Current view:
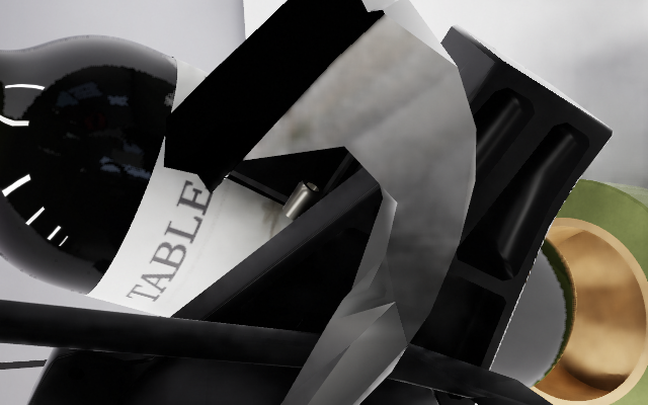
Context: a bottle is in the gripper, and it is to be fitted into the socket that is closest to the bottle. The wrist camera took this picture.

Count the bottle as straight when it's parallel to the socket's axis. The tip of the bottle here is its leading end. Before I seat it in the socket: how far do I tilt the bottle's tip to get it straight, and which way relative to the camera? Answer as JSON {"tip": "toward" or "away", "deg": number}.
{"tip": "away", "deg": 2}

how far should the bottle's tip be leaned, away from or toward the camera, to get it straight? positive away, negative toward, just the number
+2°

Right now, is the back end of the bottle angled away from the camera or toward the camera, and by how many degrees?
Away from the camera, 2 degrees

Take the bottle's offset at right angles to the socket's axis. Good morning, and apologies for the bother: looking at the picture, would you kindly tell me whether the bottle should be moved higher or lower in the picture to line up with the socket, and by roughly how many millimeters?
Lower, by 1 mm

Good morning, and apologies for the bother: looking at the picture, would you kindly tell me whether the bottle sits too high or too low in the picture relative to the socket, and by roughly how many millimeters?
Too high, by 1 mm

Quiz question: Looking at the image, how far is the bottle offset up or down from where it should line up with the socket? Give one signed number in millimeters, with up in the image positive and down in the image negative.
+1 mm

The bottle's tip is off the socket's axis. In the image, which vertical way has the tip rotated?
Down

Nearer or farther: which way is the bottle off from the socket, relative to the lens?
Farther

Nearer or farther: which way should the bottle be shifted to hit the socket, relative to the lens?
Nearer

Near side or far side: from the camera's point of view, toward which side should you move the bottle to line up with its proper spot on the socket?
Near side
